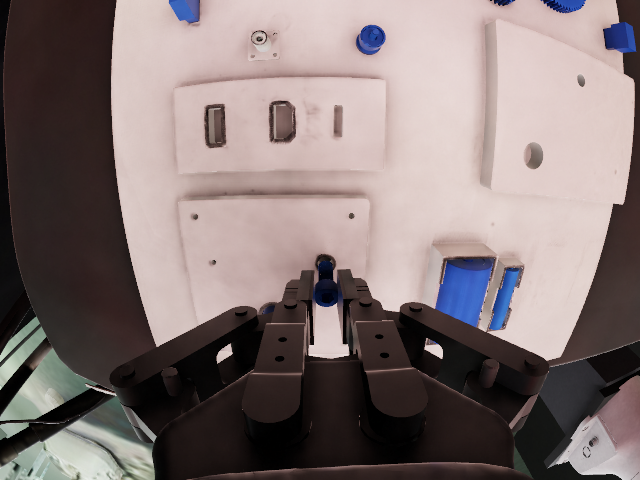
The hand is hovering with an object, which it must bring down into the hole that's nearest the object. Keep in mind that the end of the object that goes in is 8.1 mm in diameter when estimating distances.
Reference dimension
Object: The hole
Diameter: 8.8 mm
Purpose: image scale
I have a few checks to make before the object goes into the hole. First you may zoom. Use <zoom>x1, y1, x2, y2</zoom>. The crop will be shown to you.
<zoom>270, 230, 370, 330</zoom>
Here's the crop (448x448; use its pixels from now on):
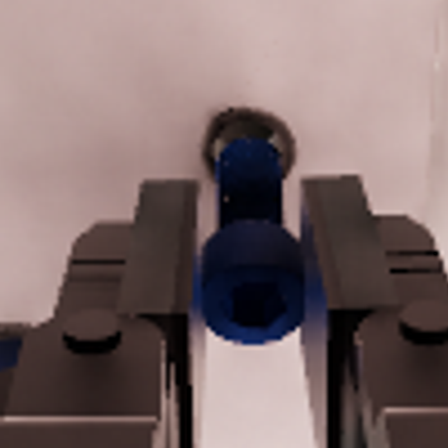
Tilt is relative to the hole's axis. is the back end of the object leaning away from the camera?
yes
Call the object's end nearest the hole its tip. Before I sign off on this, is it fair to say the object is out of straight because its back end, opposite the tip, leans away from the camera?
Yes
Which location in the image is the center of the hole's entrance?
(247, 151)
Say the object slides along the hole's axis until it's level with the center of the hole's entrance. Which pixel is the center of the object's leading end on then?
(247, 149)
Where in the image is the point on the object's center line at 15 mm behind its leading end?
(251, 233)
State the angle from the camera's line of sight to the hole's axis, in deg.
25
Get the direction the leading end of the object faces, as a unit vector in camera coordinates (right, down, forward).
[-0.01, -0.51, 0.86]
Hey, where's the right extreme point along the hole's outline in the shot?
(281, 148)
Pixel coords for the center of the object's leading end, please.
(248, 160)
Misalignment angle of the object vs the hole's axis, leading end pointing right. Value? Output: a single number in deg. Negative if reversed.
1
